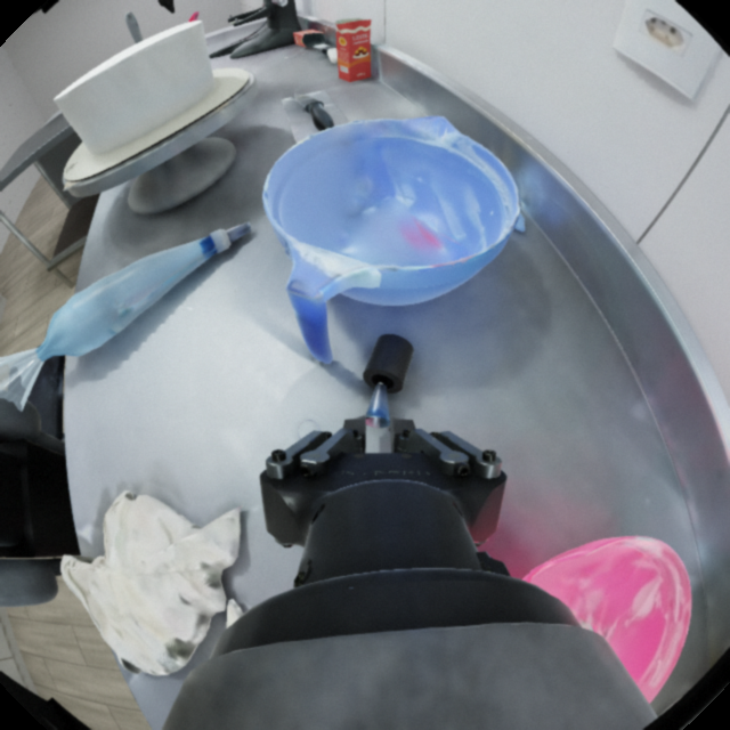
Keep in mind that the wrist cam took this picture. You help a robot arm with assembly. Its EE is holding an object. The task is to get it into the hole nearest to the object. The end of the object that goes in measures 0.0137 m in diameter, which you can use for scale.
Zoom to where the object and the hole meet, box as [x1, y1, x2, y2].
[320, 330, 440, 450]
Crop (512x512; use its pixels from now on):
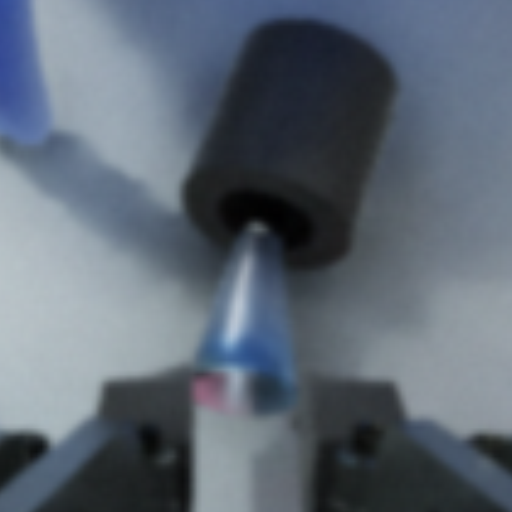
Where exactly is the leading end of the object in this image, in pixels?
[260, 228]
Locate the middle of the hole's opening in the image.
[265, 220]
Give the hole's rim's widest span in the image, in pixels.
103 px
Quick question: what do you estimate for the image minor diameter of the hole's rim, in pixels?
53 px
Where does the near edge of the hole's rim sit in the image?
[274, 195]
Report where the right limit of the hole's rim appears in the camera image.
[313, 238]
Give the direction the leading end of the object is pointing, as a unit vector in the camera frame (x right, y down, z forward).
[0.12, -0.83, 0.55]
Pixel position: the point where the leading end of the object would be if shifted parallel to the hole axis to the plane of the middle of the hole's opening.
[263, 220]
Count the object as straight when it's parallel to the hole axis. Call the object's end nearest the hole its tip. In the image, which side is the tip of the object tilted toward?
Left
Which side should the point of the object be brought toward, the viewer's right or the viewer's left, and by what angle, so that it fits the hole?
The viewer's right, 12°
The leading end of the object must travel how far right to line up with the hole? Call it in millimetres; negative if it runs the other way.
+0.3
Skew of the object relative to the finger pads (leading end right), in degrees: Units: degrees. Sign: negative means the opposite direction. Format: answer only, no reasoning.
+6
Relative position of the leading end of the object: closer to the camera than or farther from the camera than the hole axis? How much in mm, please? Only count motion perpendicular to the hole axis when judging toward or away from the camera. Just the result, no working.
Farther, 0.1 mm
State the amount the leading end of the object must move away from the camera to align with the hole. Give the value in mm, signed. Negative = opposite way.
-0.1
